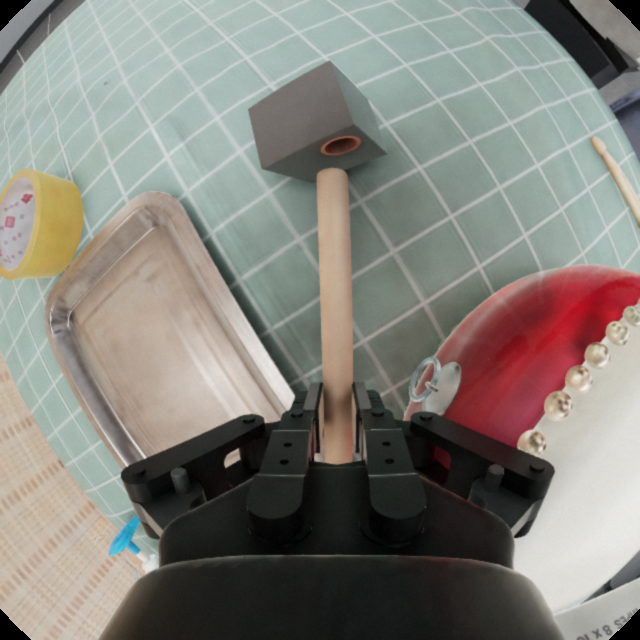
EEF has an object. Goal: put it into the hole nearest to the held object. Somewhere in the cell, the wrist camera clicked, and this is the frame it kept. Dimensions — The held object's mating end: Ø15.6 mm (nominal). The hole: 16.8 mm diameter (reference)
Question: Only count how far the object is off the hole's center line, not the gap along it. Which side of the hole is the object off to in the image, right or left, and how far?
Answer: Left, 8 mm

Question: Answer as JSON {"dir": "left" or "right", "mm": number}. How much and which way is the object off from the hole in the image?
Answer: {"dir": "left", "mm": 8}

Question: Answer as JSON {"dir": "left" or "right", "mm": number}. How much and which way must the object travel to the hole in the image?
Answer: {"dir": "right", "mm": 8}

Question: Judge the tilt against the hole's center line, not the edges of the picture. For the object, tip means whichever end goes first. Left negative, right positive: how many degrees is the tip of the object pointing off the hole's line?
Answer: 12°

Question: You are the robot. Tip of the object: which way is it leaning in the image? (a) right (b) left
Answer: a

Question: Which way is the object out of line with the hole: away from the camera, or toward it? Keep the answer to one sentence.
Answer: It is out of line away from the camera.

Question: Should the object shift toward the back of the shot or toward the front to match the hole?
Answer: Toward the front

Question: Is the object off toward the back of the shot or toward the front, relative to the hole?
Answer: Toward the back
